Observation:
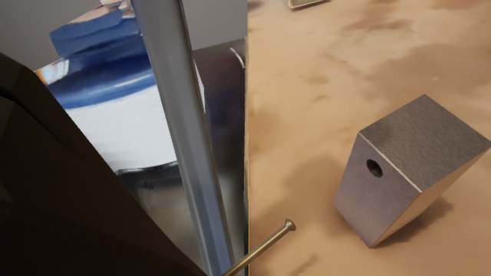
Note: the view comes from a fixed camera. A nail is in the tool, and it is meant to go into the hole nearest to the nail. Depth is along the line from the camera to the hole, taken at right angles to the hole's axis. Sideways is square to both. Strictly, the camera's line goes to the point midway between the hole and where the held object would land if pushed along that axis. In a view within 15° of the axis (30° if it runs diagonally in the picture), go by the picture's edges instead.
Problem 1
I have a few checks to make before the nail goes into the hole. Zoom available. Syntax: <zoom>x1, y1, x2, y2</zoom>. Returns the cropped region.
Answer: <zoom>180, 36, 420, 276</zoom>
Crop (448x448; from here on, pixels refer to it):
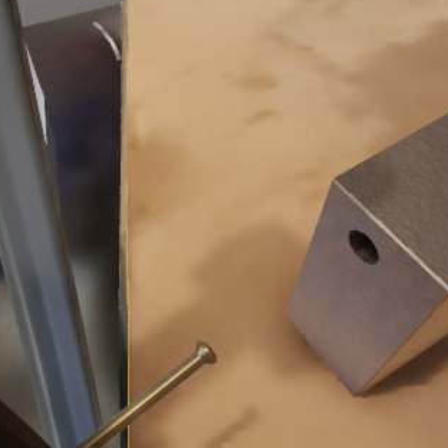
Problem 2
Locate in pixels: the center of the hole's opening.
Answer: (363, 247)
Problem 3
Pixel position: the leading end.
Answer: (210, 349)
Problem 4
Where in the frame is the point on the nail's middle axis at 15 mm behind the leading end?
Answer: (141, 404)
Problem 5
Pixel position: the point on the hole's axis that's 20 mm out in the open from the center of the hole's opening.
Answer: (274, 301)
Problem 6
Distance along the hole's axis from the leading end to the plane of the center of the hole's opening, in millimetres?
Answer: 33.6 mm
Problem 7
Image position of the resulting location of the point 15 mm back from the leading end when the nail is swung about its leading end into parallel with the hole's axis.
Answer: (135, 395)
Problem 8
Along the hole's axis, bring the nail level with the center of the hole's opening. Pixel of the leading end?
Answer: (362, 255)
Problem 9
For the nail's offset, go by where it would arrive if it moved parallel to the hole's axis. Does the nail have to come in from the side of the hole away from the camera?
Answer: Yes
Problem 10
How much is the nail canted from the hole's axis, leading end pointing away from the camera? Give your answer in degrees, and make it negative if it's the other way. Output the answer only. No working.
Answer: -8
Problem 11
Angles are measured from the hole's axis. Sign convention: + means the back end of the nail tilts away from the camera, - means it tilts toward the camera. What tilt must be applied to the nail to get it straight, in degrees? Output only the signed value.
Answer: -8
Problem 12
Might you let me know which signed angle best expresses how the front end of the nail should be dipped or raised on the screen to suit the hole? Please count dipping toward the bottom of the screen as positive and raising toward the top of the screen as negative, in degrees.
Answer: +7°
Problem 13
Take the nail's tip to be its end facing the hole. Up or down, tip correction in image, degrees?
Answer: Down 7°
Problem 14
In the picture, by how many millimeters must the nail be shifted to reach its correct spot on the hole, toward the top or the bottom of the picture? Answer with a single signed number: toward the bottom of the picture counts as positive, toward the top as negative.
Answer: -1.2 mm
